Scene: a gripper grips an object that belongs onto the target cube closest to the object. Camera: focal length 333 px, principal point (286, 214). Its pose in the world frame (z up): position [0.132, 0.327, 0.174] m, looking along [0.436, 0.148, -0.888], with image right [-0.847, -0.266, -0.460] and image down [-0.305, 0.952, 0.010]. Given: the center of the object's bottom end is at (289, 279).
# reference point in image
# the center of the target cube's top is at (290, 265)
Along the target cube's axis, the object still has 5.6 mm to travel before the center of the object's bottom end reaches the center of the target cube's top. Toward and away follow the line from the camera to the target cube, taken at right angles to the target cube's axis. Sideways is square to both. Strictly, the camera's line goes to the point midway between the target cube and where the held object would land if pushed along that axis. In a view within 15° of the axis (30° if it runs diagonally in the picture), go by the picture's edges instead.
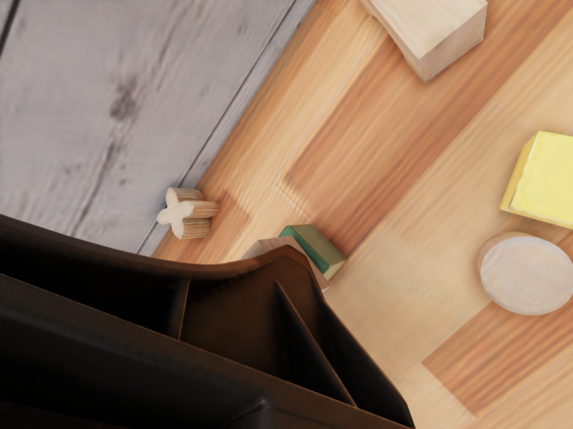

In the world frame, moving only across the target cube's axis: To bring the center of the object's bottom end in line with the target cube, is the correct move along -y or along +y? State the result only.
-y

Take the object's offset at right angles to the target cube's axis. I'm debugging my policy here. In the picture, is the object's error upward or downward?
Downward

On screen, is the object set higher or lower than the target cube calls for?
lower

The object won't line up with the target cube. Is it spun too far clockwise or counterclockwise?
It's spun 6° too far clockwise.

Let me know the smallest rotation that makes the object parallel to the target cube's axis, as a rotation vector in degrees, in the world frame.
[0, -1, 0]

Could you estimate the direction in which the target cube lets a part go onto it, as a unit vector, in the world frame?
[0.00, 0.00, -1.00]

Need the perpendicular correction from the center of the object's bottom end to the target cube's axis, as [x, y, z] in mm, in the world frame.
[4.1, -4.2, 0.0]

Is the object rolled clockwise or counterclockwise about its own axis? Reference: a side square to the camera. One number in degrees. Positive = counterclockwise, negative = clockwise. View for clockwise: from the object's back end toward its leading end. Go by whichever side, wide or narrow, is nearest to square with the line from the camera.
19
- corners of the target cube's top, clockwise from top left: (286, 223), (330, 266), (293, 308), (254, 264)
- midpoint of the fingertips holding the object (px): (267, 272)
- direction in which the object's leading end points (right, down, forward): [0.48, -0.01, 0.88]
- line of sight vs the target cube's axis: 28 degrees
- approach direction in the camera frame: [0.46, -0.01, 0.89]
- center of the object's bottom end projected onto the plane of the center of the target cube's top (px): (295, 276)
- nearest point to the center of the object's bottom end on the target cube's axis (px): (284, 267)
